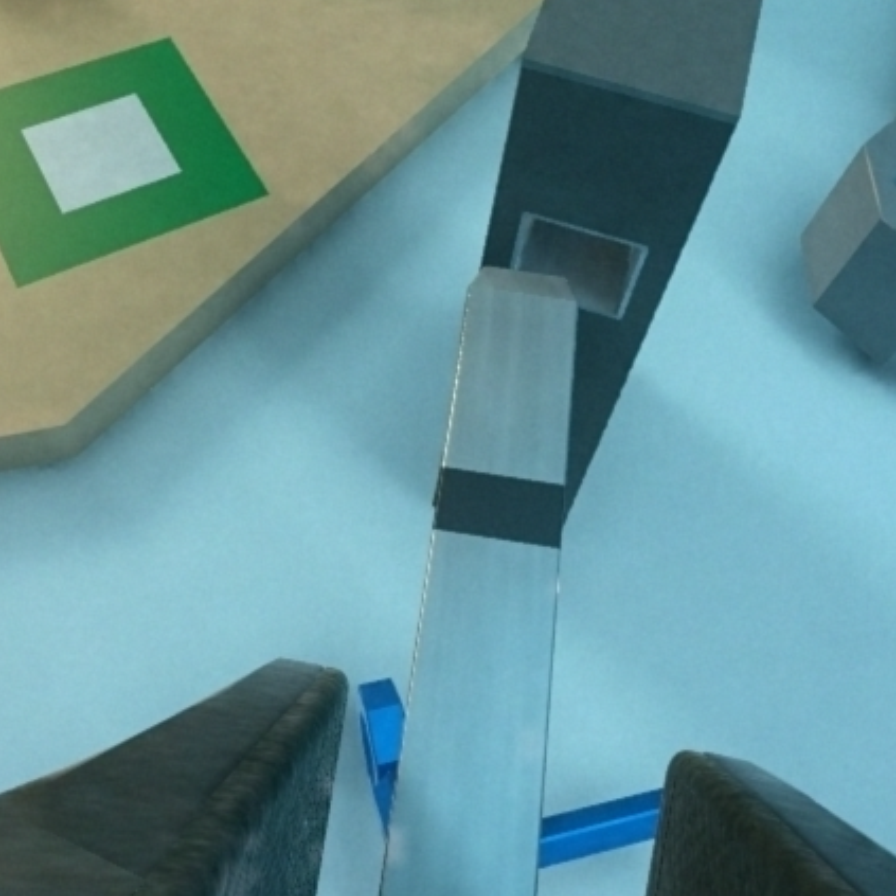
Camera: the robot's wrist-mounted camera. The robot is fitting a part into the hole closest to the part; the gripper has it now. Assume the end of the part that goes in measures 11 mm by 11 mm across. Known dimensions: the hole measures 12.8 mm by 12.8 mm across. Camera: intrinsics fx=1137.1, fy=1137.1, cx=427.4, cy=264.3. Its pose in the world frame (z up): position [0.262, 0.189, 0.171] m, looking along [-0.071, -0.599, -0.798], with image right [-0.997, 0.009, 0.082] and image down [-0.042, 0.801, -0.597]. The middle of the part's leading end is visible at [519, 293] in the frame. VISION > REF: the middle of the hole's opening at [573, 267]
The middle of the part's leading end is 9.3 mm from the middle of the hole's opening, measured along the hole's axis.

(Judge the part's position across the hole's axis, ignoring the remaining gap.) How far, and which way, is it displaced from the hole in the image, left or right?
4.8 mm left
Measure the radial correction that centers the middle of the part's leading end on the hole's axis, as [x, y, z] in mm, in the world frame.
[-4.5, 1.4, -5.0]
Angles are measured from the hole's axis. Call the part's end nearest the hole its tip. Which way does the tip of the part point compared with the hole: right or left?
Left
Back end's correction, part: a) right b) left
b
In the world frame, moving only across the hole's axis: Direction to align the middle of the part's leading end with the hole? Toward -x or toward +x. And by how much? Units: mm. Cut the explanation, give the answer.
4.5 mm -x
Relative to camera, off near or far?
Near
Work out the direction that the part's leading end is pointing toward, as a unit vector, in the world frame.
[-0.15, -0.99, -0.01]
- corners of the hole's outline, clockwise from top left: [527, 215], [642, 248], [616, 315], [510, 284]
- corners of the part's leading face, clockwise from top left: [479, 260], [570, 273], [557, 325], [471, 312]
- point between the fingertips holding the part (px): [457, 885]
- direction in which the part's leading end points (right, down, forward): [0.14, -0.78, 0.61]
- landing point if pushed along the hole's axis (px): [540, 228]
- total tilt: 9°
